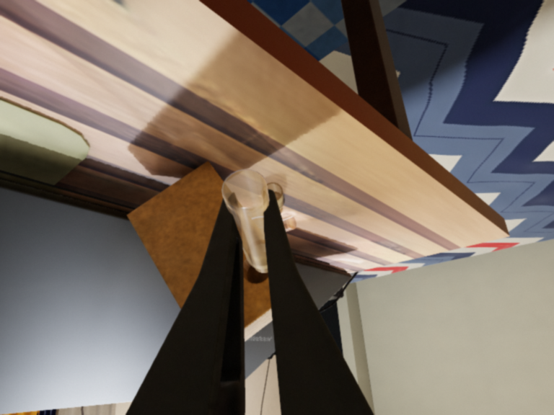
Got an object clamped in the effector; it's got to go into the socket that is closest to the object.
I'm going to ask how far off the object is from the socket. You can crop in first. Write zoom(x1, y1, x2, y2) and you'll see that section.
zoom(220, 200, 330, 310)
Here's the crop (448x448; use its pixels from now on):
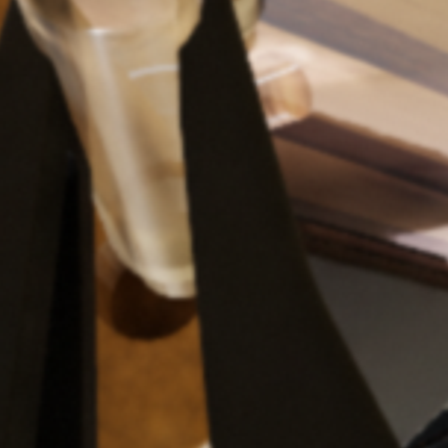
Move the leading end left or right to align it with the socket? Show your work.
Leading end at (181, 253), socket at (148, 279)
Gap along the axis ≈ 9.2 mm
Pushed straight in, it lands at (193, 273)
Its miss has a component of 44.7 px right
Scale that way ≈ 8.23 px/mm
Offset = 44.7 / 8.23 = 5.4 mm
So: Left
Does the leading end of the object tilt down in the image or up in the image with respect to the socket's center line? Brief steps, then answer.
Leading end at (181, 253)
50 mm back along its center line: (133, 56)
If it were straight, that would be at (88, 104)
The difference has a component of 47.0 px up in the image
At about 11.08 px/mm, that's 47.0 / 11.08 = 4.2 mm
Its tail end leans asin(4.2 / 50) = 5° that way, so its leading end points down in the image
So: Down
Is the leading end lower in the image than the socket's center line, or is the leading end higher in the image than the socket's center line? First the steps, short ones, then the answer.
Leading end at (181, 253), socket at (148, 279)
Gap along the axis ≈ 9.2 mm
Pushed straight in, it lands at (193, 273)
Its miss has a component of 5.0 px up in the image
Scale that way ≈ 8.21 px/mm
Offset = 5.0 / 8.21 = 0.6 mm
So: Higher
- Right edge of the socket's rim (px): (209, 277)
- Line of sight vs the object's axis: 20 deg
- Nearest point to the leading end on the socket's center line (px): (134, 260)
